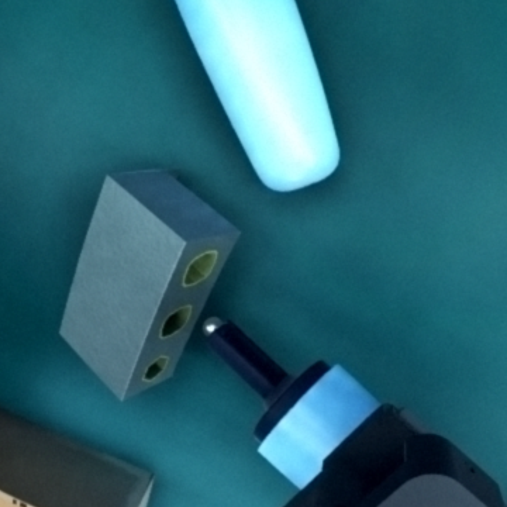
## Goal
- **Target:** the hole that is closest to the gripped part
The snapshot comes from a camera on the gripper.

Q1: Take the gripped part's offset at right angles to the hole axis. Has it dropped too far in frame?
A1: No
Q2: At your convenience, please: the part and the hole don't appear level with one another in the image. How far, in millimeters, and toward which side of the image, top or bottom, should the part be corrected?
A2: Toward the bottom, 7.6 mm
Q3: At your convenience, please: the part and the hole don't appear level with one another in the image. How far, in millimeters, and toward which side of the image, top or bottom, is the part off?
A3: Toward the top, 7.6 mm
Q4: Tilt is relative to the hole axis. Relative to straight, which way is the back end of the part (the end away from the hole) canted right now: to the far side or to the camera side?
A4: Far side
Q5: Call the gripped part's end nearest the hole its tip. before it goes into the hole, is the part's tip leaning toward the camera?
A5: yes
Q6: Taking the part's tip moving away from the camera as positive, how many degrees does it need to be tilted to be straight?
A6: 5.8°
